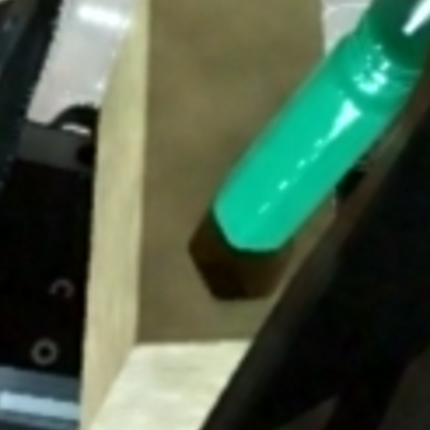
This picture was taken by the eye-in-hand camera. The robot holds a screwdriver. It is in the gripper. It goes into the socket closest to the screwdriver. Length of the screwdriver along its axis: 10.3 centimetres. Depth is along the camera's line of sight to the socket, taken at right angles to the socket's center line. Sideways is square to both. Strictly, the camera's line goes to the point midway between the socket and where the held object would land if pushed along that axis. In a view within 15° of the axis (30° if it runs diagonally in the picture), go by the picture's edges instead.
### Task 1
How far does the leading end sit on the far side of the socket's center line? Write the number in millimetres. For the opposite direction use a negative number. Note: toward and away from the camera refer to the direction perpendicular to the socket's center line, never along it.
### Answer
-2.3
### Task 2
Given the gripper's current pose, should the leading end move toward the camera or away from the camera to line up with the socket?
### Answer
Away
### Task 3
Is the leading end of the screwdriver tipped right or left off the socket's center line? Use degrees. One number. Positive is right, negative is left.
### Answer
-5
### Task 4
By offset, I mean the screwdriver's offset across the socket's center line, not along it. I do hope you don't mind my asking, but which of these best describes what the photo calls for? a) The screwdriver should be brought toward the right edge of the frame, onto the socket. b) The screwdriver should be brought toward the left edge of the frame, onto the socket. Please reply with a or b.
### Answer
a
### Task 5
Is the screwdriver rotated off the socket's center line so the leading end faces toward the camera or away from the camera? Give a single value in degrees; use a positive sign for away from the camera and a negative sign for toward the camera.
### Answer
-4
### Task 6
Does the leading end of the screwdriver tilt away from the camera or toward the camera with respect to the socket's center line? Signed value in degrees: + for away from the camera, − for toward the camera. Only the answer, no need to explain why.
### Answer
-4
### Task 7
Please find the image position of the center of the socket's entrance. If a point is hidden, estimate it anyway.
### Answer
[242, 246]
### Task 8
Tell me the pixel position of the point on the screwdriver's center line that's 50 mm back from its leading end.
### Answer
[402, 34]
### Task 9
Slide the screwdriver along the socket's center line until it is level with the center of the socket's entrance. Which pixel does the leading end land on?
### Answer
[226, 255]
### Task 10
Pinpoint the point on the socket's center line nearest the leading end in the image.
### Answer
[266, 206]
